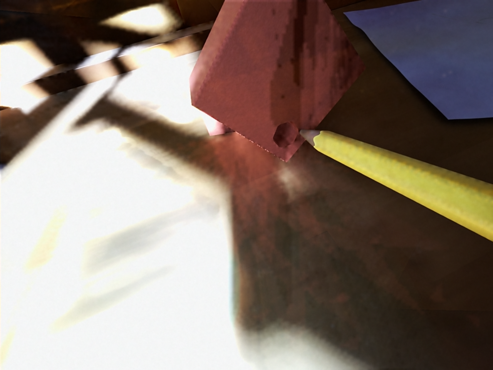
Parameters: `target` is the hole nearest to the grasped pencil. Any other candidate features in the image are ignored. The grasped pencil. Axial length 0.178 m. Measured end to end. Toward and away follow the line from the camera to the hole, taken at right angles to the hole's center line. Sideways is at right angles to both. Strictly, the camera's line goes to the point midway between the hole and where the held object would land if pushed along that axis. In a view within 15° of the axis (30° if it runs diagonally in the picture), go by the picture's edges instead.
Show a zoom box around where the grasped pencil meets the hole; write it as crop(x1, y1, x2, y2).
crop(250, 80, 360, 190)
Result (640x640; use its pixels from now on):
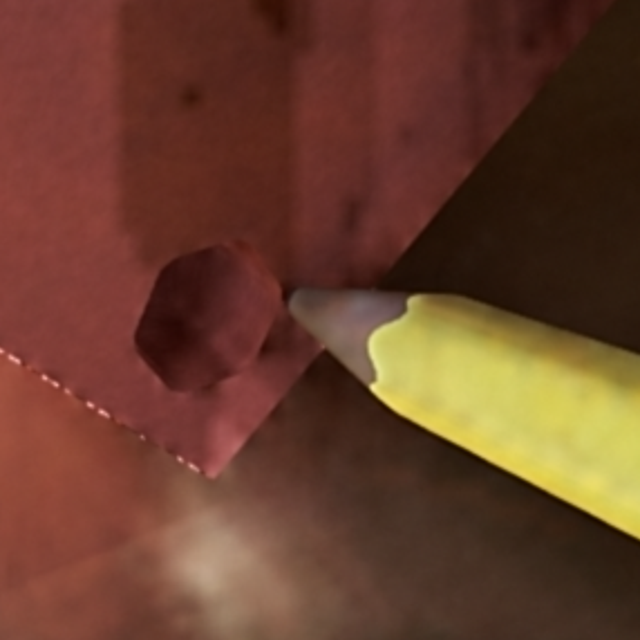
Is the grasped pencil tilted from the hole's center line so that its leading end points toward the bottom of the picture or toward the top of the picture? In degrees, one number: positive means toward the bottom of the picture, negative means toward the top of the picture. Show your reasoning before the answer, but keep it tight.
Leading end at (292, 298)
20 mm back along its center line: (463, 371)
If it were straight, that would be at (455, 422)
The difference has a component of 43.5 px toward the top of the picture
At about 18.54 px/mm, that's 43.5 / 18.54 = 2.3 mm
Its rear end leans asin(2.3 / 20) = 7° that way, so its leading end points toward the bottom of the picture
Answer: 7
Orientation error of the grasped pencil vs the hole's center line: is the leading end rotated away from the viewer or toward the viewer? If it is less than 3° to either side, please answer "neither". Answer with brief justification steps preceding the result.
If it were straight, the grasped pencil would be seen about 38° from end-on
It's seen about 32° from end-on
Its rear end leans 38 - 32 = 6° toward the viewer, so its leading end points away from the viewer
Answer: Away
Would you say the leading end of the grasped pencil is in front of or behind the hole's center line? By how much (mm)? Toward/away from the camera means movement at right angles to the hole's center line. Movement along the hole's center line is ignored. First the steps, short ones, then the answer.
Leading end at (292, 298), hole at (208, 319)
Gap along the axis ≈ 1.0 mm
Pushed straight in, it lands at (286, 293)
Its miss has a component of 43.7 px away from the viewer
Scale that way ≈ 10.7 px/mm
Offset = 43.7 / 10.7 = 4.1 mm
Answer: Behind, 4.1 mm
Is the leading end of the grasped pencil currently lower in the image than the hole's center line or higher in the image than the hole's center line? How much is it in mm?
Higher, 4.9 mm
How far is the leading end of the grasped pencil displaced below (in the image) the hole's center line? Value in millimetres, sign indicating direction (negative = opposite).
-4.9
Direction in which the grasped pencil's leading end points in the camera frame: [-0.24, -0.47, 0.85]
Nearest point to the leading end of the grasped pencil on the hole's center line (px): (214, 324)
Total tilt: 9°
